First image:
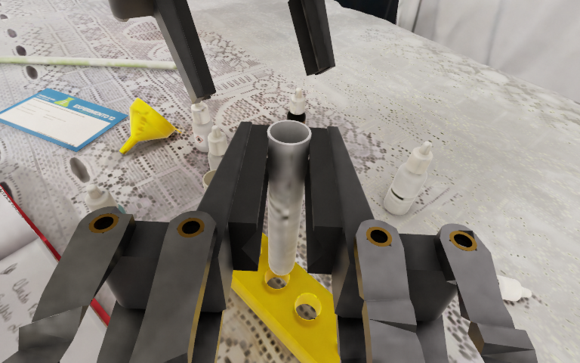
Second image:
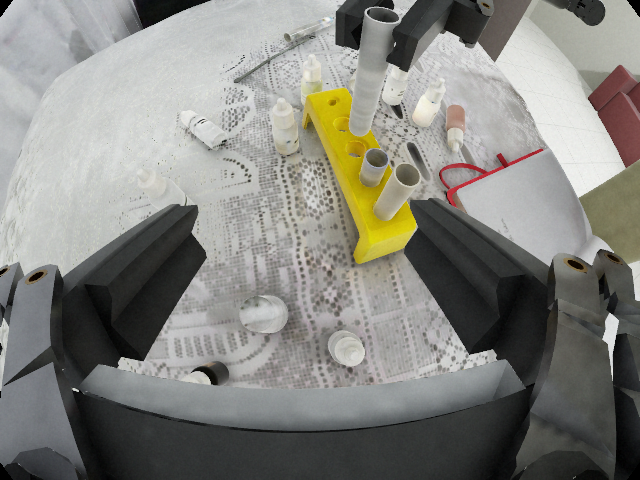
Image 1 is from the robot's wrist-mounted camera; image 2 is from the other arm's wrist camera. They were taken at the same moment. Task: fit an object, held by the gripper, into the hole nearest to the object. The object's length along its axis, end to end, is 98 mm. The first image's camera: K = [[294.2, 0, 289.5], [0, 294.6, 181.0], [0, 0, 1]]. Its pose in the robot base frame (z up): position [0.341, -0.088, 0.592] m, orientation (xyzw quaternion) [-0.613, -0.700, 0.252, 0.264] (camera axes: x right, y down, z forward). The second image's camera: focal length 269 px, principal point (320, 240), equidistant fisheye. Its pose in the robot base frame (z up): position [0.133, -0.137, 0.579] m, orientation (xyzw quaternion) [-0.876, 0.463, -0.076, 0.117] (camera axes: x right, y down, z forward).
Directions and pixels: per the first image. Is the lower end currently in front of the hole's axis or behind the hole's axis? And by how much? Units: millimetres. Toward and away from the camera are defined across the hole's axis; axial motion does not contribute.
in front, 2.5 mm

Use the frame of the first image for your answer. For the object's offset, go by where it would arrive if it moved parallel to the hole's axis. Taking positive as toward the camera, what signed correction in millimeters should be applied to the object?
-2.5 mm

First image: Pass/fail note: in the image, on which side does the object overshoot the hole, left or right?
Right

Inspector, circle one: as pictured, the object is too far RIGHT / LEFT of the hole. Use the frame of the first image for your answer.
Right

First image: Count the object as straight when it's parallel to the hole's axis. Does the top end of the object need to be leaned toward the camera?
Yes

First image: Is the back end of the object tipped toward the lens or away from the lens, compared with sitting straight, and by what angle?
Away from the lens, 4°
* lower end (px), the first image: (281, 266)
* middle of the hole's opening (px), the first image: (277, 276)
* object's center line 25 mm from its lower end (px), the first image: (282, 242)
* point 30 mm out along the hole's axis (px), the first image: (278, 254)
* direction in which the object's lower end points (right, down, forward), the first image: [-0.05, 0.72, 0.69]
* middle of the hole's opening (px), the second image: (355, 148)
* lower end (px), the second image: (358, 130)
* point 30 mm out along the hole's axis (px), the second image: (361, 124)
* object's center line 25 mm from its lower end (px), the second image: (363, 108)
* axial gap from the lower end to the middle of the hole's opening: 19.7 mm
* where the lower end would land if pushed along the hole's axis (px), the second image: (354, 145)
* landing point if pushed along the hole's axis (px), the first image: (280, 280)
